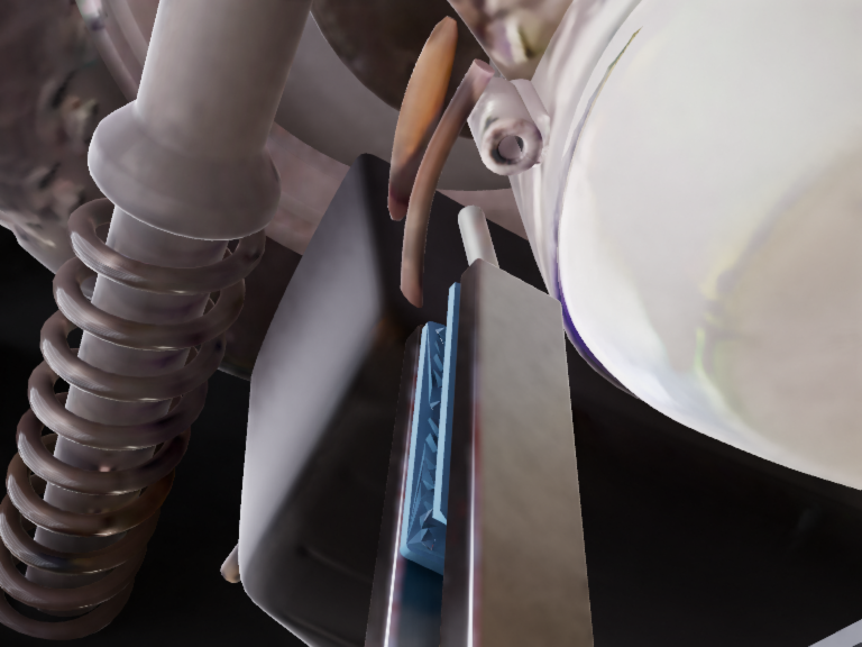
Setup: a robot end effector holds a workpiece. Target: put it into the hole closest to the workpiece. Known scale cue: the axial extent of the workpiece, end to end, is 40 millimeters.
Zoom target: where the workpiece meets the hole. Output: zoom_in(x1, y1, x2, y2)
zoom_in(340, 110, 540, 310)
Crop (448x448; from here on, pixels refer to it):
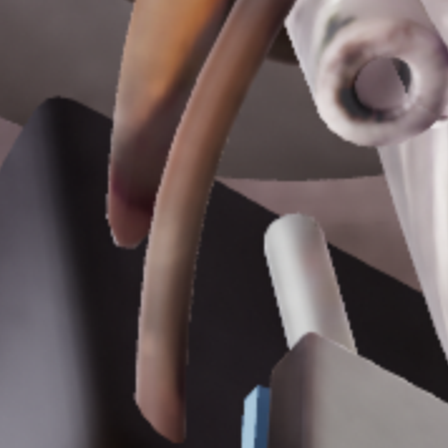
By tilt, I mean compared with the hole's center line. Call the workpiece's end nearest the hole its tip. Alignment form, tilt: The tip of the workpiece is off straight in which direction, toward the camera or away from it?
The tip is off straight by 7° toward the camera.
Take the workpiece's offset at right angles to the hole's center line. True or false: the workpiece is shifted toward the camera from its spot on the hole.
False
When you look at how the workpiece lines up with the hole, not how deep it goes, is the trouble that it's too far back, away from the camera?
Yes
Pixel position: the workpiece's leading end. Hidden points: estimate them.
(292, 234)
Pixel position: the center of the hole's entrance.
(386, 86)
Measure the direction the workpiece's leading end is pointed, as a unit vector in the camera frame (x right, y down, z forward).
[-0.14, -0.71, 0.69]
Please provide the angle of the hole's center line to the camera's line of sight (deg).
30 degrees
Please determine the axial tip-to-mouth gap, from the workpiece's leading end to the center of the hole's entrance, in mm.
16 mm
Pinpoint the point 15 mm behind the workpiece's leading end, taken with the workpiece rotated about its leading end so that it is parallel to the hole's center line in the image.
(317, 317)
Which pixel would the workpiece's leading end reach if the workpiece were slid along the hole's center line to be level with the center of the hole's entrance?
(268, 155)
